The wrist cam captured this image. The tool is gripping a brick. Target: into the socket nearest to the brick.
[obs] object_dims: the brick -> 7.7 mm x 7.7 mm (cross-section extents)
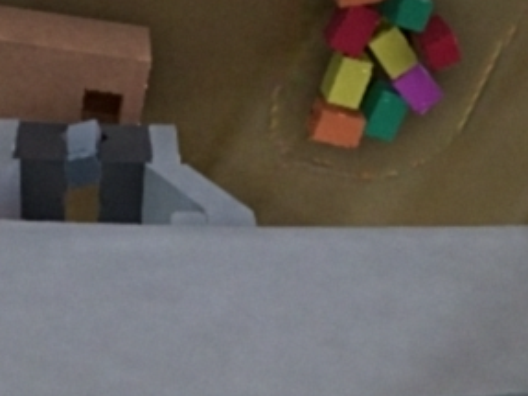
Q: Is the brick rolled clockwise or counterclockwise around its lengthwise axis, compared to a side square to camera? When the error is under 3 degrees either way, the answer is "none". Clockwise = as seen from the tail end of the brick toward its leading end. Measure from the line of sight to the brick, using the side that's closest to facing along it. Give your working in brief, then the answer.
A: Across its leading end, its midline runs from (66, 142) to (102, 133)
Square to the camera, that would run from (65, 136) to (102, 138)
So it's rolled about 21° counterclockwise
So: counterclockwise
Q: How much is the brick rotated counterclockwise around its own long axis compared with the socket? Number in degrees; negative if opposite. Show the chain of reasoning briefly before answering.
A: Across its leading end, its midline runs from (66, 142) to (102, 133)
Matched to the socket, that would run from (65, 135) to (102, 140)
So it's rolled about 26° counterclockwise
So: 26
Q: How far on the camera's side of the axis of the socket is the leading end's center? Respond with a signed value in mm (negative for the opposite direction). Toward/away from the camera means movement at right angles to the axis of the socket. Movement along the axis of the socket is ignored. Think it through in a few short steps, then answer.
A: Leading end at (84, 137), socket at (101, 109)
Gap along the axis ≈ 7.1 mm
Pushed straight in, it lands at (85, 121)
Its miss has a component of 13.0 px away from the camera
Scale that way ≈ 4.25 px/mm
Offset = 13.0 / 4.25 = 3.1 mm
So: -3.1
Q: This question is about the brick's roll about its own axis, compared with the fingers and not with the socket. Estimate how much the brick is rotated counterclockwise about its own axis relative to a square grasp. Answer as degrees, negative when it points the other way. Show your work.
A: Across its leading end, its midline runs from (66, 142) to (102, 133)
Square in the fingers, that would run from (65, 137) to (102, 138)
So it's rolled about 19° counterclockwise
So: 19
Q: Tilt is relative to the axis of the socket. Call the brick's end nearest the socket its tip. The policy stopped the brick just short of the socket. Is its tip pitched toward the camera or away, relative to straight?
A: Its tip is pitched toward the camera.
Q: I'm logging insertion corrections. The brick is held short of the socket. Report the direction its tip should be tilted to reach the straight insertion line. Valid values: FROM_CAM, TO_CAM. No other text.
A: FROM_CAM
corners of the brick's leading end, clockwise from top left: (60, 127), (96, 118), (107, 147), (72, 156)
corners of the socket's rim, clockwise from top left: (84, 89), (124, 94), (118, 129), (79, 124)
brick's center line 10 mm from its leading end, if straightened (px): (82, 161)
